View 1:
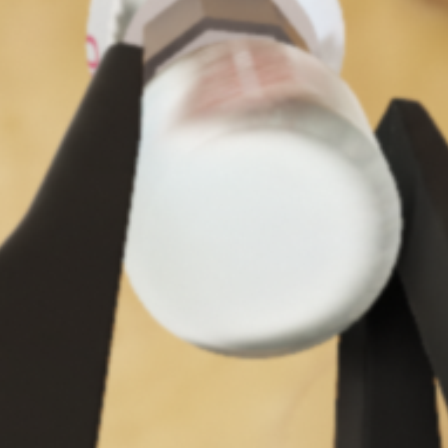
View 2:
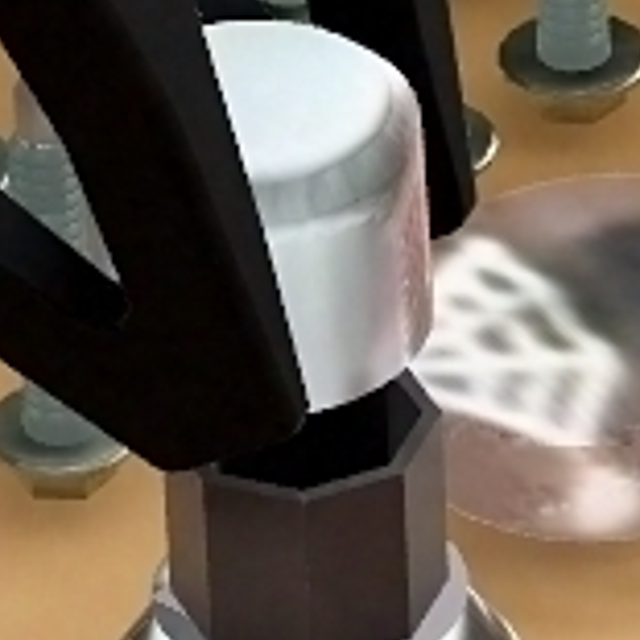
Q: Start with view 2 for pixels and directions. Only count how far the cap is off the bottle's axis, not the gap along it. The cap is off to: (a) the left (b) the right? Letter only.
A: a
